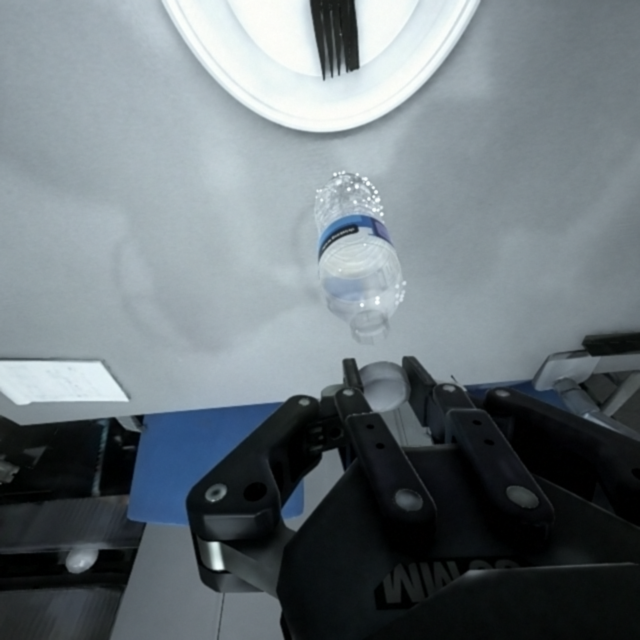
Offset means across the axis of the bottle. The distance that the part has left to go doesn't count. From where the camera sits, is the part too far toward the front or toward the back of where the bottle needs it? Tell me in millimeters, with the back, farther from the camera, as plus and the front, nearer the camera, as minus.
+3 mm
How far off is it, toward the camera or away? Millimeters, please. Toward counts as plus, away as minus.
-3 mm
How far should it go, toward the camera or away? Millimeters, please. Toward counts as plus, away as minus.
+3 mm
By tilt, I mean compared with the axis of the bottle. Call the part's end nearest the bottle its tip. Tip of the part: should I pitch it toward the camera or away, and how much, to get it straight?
Toward, 6.3°
